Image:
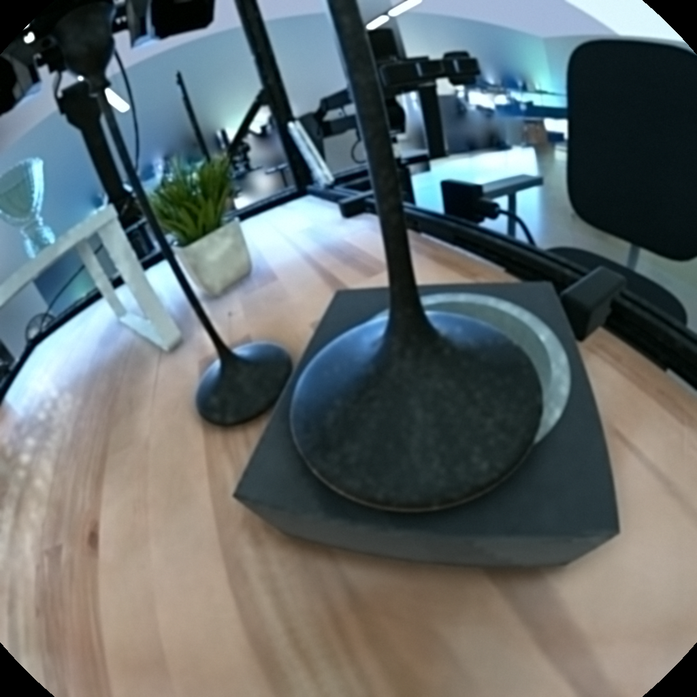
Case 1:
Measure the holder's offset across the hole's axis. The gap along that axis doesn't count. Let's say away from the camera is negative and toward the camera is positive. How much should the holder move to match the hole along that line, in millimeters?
-24 mm

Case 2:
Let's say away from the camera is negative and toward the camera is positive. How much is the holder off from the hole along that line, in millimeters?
+24 mm

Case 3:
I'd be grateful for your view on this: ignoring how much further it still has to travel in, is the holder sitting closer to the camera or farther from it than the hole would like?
closer

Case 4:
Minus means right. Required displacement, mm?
-12 mm

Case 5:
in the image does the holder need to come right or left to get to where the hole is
right

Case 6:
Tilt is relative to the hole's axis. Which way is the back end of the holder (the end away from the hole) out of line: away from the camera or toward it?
Away from the camera
